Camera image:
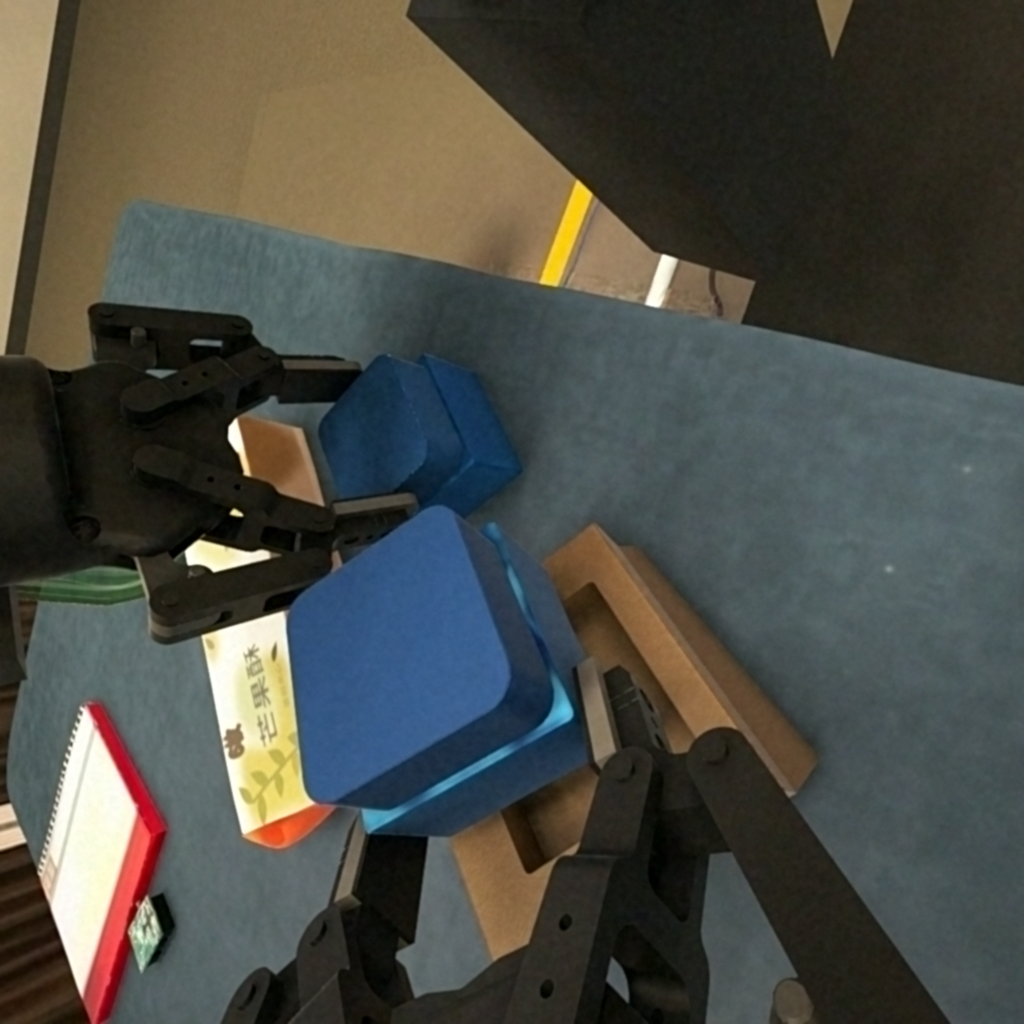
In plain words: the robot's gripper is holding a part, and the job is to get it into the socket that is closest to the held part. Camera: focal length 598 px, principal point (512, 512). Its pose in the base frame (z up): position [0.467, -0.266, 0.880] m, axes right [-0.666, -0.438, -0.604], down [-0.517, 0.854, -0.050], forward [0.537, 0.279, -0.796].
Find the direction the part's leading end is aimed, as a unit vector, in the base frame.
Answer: [-0.13, 0.39, -0.91]
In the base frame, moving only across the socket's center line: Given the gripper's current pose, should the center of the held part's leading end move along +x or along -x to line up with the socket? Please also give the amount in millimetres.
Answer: 16.1 mm -x
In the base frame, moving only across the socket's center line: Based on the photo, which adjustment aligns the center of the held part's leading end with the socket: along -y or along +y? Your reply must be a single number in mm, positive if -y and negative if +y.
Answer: 6.6
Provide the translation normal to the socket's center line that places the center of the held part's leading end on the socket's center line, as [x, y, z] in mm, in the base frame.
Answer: [-16.1, -6.6, -0.7]
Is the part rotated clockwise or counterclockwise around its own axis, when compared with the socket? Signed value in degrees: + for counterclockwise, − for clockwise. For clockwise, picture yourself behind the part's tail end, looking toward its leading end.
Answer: -4.8
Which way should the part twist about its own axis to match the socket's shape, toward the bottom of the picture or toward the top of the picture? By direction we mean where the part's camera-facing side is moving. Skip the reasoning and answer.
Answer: up
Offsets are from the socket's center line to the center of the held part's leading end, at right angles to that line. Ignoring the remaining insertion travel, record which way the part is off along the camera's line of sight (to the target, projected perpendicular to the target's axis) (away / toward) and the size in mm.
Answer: Away, 17.3 mm
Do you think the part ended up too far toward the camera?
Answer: No
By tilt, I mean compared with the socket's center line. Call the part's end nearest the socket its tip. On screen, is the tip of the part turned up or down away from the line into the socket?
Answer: down
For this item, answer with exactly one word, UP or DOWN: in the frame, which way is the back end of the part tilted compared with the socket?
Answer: UP
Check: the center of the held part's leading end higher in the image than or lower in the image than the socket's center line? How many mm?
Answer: 1.5 mm higher
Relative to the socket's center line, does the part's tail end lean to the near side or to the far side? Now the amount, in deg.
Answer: 0.4 degrees to the far side
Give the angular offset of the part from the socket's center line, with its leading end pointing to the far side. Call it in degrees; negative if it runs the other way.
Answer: -0.4
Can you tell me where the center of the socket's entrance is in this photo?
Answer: (562, 717)
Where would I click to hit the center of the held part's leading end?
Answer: (498, 693)
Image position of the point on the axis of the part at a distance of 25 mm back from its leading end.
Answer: (457, 674)
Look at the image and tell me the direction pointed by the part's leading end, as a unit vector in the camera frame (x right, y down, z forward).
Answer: [0.47, 0.45, 0.76]
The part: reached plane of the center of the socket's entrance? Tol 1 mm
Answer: no
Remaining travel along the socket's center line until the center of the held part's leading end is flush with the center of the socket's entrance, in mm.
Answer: 13.3 mm
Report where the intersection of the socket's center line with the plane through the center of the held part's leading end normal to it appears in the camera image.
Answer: (544, 712)
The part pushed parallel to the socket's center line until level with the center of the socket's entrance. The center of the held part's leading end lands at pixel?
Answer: (518, 699)
